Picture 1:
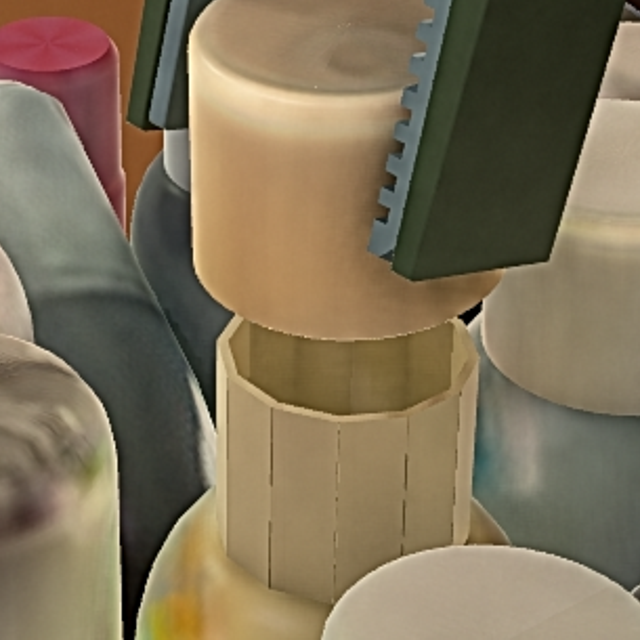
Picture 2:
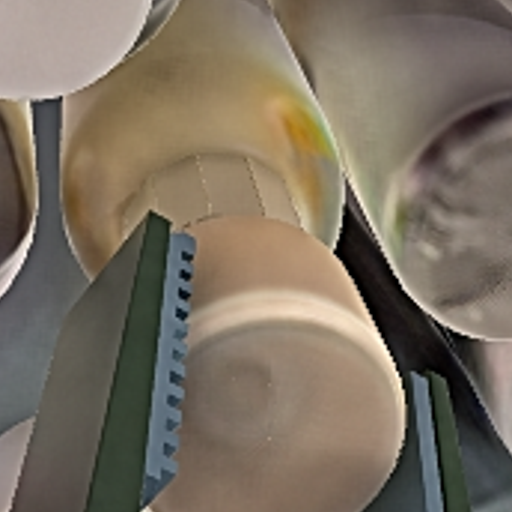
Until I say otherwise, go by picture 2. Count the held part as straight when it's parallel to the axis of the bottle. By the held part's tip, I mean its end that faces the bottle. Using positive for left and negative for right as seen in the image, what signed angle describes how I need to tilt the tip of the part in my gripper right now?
-3°
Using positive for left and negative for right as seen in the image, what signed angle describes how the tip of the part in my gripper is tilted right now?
3°
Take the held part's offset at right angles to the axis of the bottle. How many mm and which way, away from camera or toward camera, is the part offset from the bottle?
3.3 mm toward the camera.
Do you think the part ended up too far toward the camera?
Yes
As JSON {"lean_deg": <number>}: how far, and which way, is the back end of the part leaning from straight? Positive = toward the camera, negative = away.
{"lean_deg": 2}
